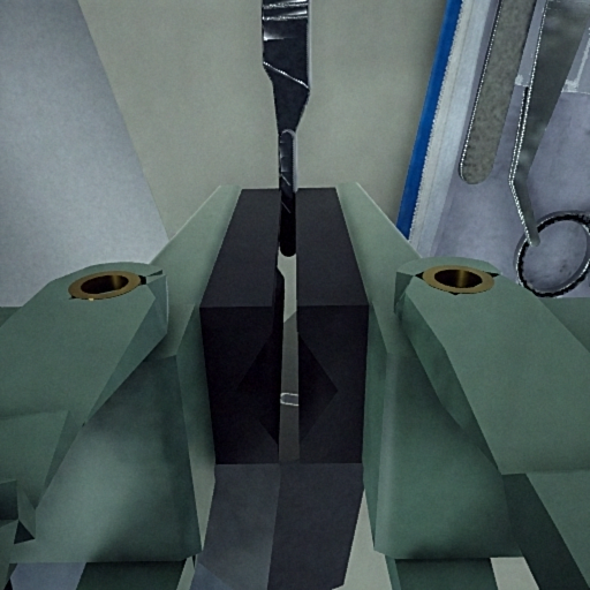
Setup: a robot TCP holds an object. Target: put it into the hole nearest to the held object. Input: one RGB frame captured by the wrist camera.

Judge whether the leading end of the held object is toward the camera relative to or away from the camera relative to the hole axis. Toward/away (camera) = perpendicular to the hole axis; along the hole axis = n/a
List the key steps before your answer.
Leading end at (288, 256), hole at (293, 399)
Gap along the axis ≈ 34.4 mm
Pushed straight in, it lands at (273, 405)
Its miss has a component of 8.0 px toward the camera
Scale that way ≈ 2.78 px/mm
Offset = 8.0 / 2.78 = 2.9 mm
=> toward
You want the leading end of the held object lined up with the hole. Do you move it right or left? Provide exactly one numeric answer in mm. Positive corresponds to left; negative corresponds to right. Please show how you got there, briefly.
Leading end at (288, 256), hole at (293, 399)
Gap along the axis ≈ 34.4 mm
Pushed straight in, it lands at (273, 405)
Its miss has a component of 19.5 px left
Scale that way ≈ 4.58 px/mm
Offset = 19.5 / 4.58 = 4.3 mm
=> -4.3
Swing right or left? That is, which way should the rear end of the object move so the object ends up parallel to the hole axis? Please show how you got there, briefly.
Leading end at (288, 256)
30 mm back along its center line: (286, 89)
If it were straight, that would be at (307, 86)
The difference has a component of 21.7 px left
At about 5.83 px/mm, that's 21.7 / 5.83 = 3.7 mm
Its rear end leans asin(3.7 / 30) = 7° that way, so its leading end points right
=> right
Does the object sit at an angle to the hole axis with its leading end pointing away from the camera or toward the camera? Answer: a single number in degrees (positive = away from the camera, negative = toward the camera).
-15
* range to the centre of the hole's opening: 11.9 cm
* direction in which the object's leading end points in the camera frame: [0.01, 0.98, 0.18]
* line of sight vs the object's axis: 84°
